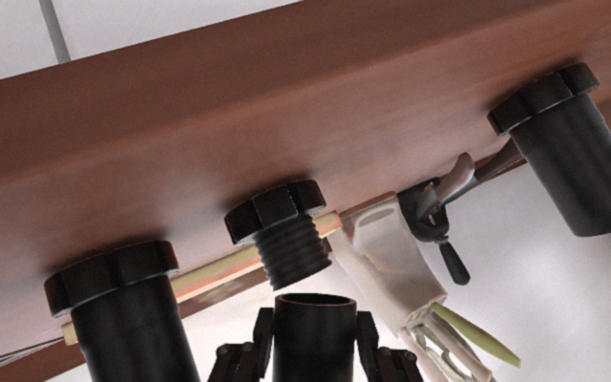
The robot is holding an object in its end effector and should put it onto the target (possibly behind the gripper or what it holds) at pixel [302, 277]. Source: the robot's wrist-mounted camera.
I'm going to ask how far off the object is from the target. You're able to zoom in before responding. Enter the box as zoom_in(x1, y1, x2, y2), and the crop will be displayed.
zoom_in(210, 162, 430, 382)
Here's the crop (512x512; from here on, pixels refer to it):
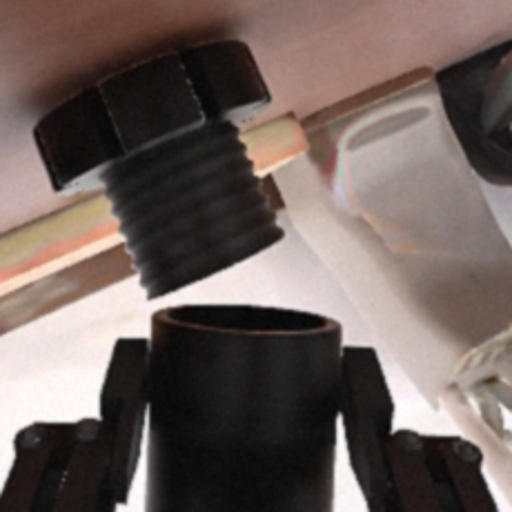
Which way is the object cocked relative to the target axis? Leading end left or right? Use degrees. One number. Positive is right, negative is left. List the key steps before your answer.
Leading end at [246, 317]
30 mm back along its center line: [240, 458]
If it were straight, that would be at [301, 447]
The difference has a component of 61.1 px left
At about 4.57 px/mm, that's 61.1 / 4.57 = 13.4 mm
Its rear end leans asin(13.4 / 30) = 27° that way, so its leading end points right
=> 27
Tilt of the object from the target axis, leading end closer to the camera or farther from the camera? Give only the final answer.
closer
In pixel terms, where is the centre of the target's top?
[216, 268]
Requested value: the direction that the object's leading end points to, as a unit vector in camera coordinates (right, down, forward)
[0.05, -0.98, 0.17]
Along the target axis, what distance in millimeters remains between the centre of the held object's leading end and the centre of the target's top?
12.6 mm
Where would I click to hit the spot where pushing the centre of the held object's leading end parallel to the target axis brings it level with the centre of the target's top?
[224, 264]
